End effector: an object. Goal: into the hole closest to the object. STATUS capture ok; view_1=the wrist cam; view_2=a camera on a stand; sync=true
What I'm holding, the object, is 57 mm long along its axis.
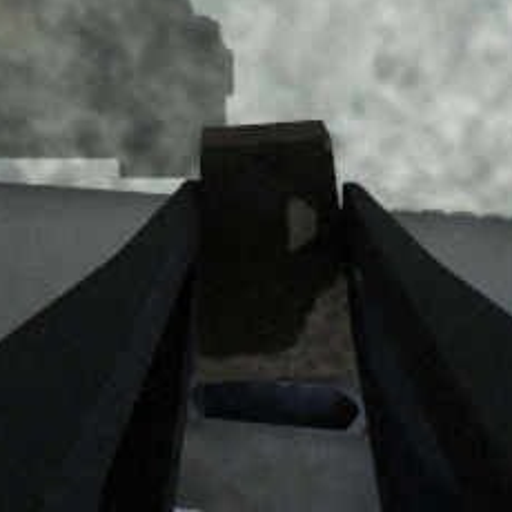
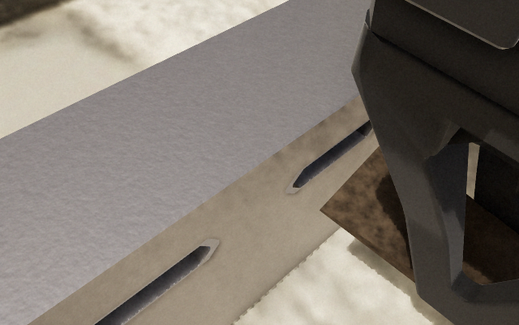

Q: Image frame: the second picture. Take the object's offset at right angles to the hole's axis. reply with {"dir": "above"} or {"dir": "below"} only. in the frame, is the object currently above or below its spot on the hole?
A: {"dir": "below"}
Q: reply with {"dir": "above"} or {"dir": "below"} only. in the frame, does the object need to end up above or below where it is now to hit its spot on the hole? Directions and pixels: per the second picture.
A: {"dir": "above"}
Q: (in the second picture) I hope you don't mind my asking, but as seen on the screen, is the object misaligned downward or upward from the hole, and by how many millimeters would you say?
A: Downward, 1 mm
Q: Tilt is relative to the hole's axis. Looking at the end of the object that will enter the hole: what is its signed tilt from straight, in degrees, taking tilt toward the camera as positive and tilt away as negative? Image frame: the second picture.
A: 11°
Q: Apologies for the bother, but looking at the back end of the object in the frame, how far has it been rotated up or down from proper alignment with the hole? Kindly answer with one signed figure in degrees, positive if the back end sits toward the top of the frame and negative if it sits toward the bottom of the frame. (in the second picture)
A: -2°
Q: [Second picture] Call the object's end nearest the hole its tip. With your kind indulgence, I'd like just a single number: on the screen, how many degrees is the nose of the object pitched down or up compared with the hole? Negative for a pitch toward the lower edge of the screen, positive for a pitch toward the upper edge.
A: +2°
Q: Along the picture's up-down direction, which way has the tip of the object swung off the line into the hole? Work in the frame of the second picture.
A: Upward
